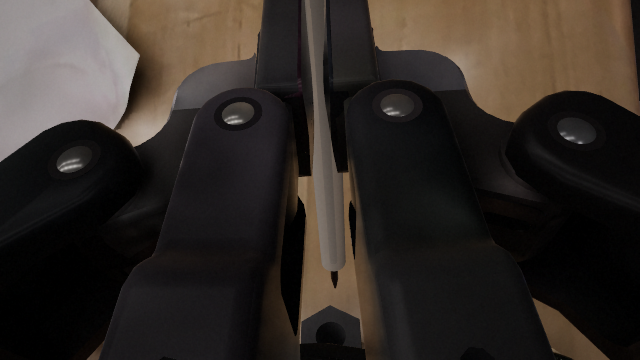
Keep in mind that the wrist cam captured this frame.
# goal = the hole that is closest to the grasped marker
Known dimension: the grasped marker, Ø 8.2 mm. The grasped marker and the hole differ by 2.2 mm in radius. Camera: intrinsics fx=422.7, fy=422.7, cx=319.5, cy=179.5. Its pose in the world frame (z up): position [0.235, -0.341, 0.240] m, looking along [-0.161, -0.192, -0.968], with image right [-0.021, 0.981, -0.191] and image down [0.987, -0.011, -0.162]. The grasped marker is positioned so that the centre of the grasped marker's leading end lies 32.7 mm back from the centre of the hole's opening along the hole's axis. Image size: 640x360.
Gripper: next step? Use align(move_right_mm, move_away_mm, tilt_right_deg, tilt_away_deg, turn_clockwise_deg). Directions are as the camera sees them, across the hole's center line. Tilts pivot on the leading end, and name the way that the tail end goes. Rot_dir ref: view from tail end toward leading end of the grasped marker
align(-3.9, -1.7, -1, 0, 0)

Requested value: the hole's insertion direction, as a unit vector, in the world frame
[0.60, -0.06, -0.79]

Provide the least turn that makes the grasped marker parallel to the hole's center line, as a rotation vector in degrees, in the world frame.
[1, 0, 1]

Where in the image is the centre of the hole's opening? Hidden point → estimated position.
(330, 335)

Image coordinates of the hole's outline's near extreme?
(332, 350)

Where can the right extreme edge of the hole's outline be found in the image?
(345, 334)

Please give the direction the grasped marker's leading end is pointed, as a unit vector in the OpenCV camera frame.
[0.06, 0.73, 0.68]

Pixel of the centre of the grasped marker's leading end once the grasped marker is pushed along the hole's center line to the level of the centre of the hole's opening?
(339, 330)

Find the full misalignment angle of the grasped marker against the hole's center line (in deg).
1°
